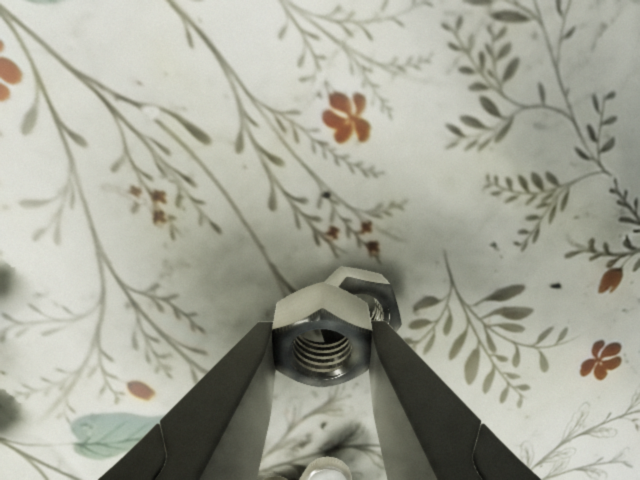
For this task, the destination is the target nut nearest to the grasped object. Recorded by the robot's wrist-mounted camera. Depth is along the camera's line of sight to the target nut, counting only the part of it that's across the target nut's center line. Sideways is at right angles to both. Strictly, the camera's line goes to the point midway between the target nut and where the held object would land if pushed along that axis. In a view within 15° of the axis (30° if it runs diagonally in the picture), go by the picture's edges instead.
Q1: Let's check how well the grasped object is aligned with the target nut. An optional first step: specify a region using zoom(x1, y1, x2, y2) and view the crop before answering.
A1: zoom(170, 160, 470, 460)
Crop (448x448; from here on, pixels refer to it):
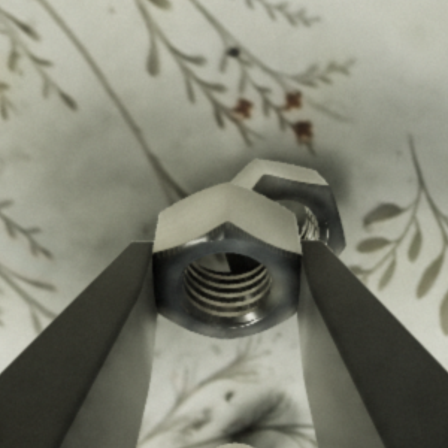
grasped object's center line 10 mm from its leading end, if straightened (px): (235, 266)
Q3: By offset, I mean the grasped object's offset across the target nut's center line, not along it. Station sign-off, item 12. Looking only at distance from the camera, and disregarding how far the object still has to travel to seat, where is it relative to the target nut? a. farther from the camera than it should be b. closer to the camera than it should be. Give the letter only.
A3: b
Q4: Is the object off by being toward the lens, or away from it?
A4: Toward the lens, 7.0 mm.
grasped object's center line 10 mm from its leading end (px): (226, 281)
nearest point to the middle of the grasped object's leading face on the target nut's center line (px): (289, 249)
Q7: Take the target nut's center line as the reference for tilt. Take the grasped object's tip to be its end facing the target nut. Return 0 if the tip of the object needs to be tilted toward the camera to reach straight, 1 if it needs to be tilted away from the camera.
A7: 1
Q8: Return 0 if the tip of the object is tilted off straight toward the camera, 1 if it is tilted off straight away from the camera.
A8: 0
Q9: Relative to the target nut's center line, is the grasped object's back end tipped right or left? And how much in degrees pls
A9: left, 13°
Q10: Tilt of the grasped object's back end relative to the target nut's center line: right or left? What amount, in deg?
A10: left, 13°
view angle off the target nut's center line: 29°
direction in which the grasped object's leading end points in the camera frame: [0.01, -0.49, 0.87]
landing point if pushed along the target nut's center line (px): (223, 227)
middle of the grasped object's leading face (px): (227, 237)
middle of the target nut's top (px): (284, 238)
